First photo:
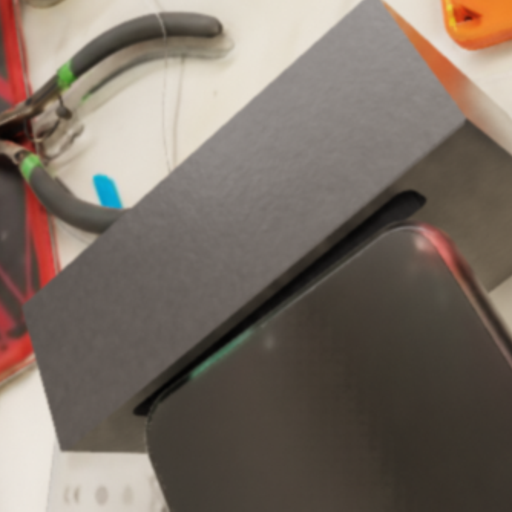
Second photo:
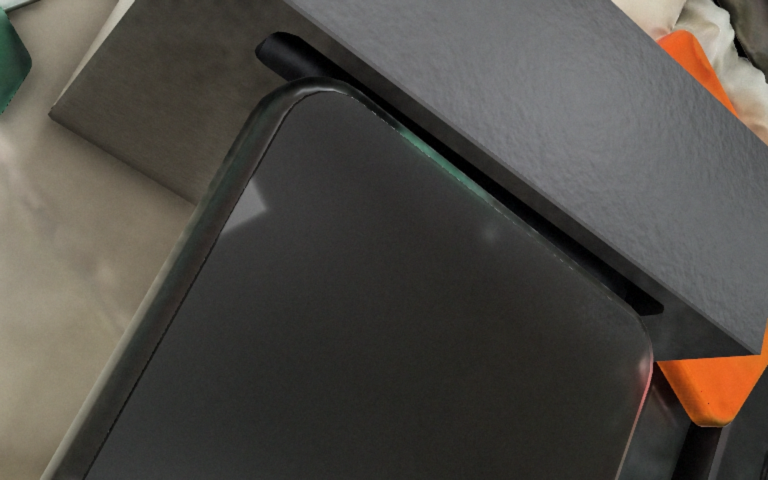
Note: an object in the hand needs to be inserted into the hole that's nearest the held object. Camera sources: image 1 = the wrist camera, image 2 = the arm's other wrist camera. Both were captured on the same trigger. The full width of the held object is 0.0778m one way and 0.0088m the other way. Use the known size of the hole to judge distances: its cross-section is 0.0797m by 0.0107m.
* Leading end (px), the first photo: (276, 312)
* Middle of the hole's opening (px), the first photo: (274, 310)
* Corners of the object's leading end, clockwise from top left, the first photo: (144, 402), (398, 211), (414, 219), (167, 402)
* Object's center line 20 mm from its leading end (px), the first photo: (319, 400)
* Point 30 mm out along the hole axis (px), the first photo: (335, 440)
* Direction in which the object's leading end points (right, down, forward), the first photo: [-0.46, -0.75, 0.47]
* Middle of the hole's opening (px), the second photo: (479, 194)
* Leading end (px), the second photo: (496, 209)
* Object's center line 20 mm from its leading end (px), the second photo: (444, 327)
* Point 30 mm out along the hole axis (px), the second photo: (415, 374)
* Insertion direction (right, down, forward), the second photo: [0.34, -0.85, 0.40]
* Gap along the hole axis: 2.3 mm
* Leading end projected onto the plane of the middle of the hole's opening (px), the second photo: (500, 196)
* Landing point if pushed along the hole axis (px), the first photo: (271, 303)
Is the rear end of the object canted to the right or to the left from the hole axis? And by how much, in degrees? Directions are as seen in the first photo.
1° right
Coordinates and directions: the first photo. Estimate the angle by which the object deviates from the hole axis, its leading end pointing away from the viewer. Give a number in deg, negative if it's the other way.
-5
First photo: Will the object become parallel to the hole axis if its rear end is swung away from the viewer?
No
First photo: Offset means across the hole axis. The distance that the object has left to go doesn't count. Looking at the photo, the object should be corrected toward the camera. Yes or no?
No
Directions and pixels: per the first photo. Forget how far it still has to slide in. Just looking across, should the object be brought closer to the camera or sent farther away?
farther away
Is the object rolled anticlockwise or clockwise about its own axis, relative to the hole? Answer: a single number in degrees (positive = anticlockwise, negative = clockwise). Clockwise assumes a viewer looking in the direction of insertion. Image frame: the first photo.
-2
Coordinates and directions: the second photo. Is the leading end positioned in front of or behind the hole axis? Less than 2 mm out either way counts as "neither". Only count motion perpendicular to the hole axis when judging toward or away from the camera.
neither
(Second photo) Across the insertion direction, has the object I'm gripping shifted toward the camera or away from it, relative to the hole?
It has shifted toward the camera.
